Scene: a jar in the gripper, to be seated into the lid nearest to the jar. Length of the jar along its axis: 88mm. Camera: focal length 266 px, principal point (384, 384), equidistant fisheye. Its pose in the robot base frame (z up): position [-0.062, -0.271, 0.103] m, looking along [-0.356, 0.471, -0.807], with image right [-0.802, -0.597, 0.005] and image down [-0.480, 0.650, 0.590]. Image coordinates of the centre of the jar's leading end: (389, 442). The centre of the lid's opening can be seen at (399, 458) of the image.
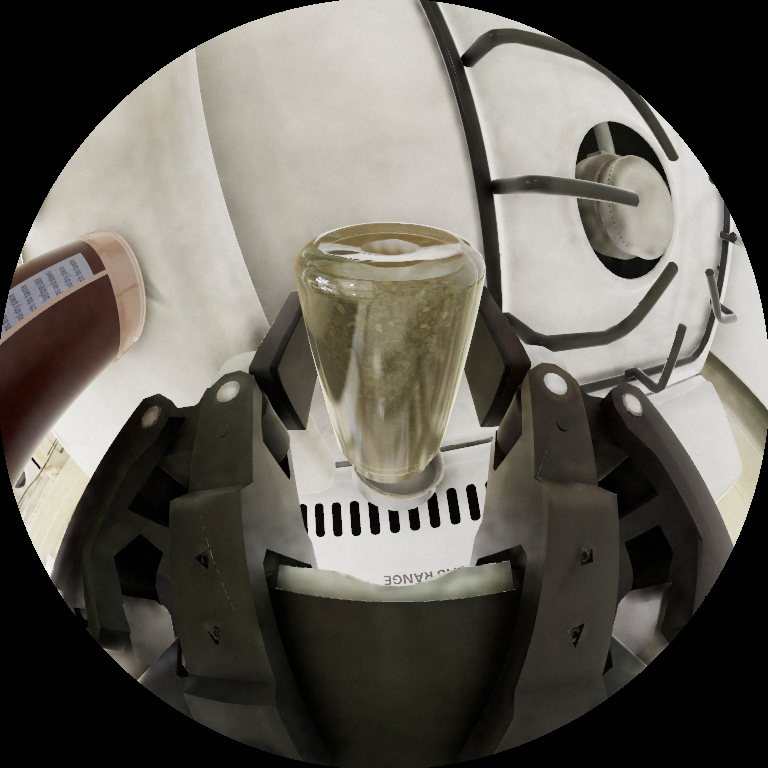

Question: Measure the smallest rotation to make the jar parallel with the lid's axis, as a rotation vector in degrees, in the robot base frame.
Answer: [10, 6, -8]

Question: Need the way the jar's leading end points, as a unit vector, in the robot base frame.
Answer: [-0.60, 0.78, -0.19]

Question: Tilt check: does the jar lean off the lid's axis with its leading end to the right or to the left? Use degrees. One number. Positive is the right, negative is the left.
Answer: 5

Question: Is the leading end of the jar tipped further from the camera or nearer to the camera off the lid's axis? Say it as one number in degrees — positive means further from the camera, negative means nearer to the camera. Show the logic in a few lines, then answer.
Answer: If it were straight, the jar would be seen about 42° from end-on
It's seen about 30° from end-on
Its tail end leans 42 - 30 = 12° nearer to the camera, so its leading end points further from the camera
Answer: 12

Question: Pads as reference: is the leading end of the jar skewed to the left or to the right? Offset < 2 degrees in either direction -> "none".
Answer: none

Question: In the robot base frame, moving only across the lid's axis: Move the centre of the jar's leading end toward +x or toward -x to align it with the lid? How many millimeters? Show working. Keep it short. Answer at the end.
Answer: Move to the right ≈ 6.2 mm, along [-0.85, -0.49, 0.21]
Move further from the camera ≈ 1.3 mm, along [-0.18, -0.10, -0.98]
x: 6.2 × -0.85 + 1.3 × -0.18 = -5.5 mm
Answer: -x, 5.5 mm

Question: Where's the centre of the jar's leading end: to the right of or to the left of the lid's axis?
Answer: Left

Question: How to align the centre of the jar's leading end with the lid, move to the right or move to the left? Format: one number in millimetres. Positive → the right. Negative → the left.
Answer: 6.2
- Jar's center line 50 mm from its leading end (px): (390, 360)
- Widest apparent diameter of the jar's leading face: 89 px
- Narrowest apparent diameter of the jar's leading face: 76 px
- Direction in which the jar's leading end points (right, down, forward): [0.01, 0.68, 0.73]
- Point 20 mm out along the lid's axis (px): (407, 430)

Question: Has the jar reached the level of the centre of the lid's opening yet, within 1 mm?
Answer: No
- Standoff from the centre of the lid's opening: 11.0 mm
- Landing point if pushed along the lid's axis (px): (386, 457)
